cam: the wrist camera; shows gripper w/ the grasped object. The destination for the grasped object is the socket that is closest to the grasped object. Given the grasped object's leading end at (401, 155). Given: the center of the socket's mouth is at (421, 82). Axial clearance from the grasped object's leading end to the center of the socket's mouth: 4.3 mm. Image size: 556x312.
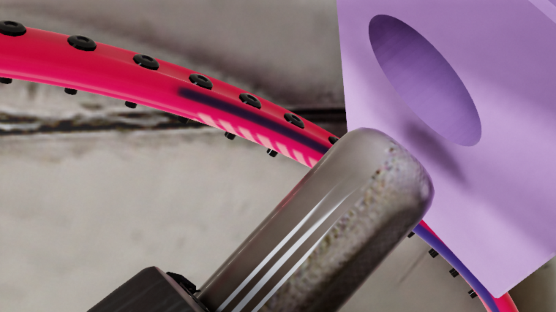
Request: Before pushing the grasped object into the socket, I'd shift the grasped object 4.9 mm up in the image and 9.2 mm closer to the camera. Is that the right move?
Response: Not yet. Swing the grasped object's back end 8.2° up in the image, pivoting on its leading end. Then make that move, and push it straight in.
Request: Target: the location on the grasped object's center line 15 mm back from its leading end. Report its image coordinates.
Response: (315, 249)
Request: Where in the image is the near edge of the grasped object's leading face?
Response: (413, 148)
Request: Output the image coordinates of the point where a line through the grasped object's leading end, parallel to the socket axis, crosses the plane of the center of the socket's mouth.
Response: (428, 133)
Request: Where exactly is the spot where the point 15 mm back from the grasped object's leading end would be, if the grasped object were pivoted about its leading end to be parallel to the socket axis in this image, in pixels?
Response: (302, 235)
